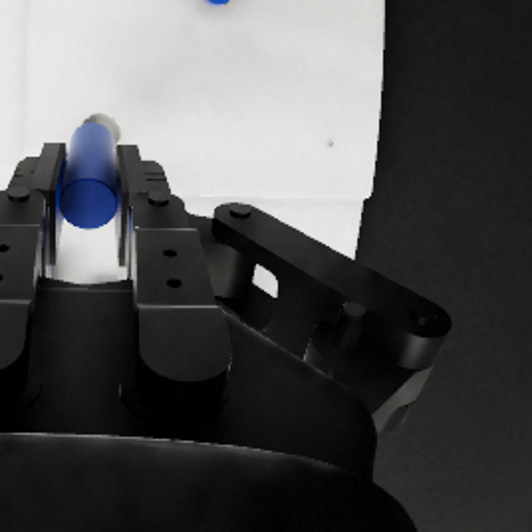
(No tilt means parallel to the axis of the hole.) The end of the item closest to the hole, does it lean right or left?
It leans left.
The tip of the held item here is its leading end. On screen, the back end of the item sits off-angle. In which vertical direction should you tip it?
Up
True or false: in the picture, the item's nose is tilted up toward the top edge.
True
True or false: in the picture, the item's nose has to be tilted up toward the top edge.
False
